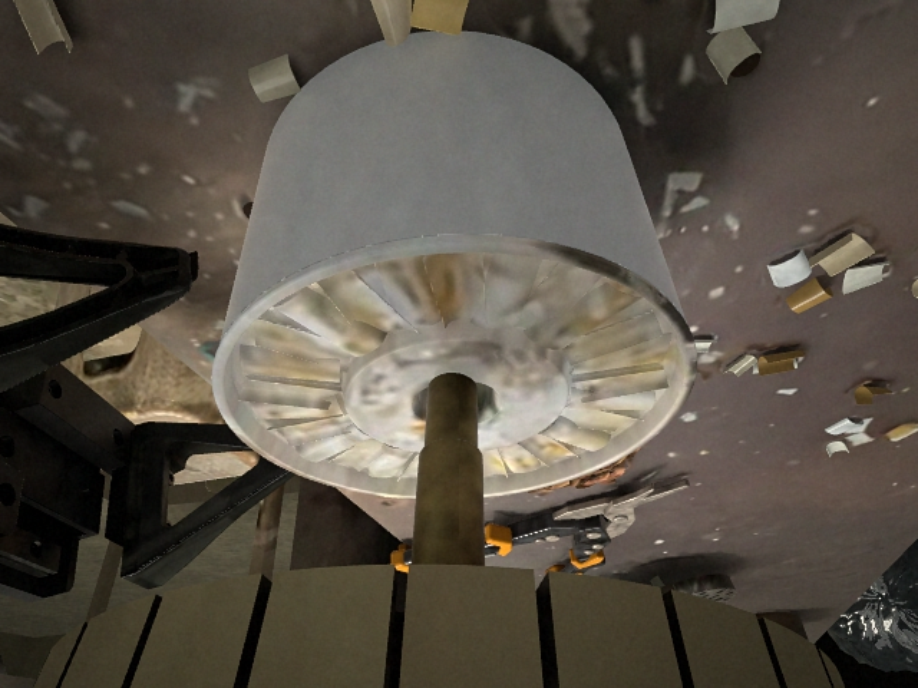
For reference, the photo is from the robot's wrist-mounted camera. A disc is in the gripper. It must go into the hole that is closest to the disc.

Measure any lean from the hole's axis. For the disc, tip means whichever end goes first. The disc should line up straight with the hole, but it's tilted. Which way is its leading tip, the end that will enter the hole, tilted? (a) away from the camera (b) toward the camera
a

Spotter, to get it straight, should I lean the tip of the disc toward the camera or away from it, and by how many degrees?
Toward the camera, 9.2°

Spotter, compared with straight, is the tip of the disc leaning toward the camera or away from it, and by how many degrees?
Away from the camera, 9.2°

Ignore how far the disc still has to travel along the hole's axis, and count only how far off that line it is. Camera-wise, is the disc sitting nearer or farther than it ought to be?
nearer

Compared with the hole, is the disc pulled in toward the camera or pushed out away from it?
Pulled in

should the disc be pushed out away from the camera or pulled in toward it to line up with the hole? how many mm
pushed out away from the camera, 14.3 mm

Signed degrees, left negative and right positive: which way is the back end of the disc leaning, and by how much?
-3.0°

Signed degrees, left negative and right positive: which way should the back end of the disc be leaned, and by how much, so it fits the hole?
+3.0°

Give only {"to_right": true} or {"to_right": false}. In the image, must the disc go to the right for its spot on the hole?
{"to_right": true}
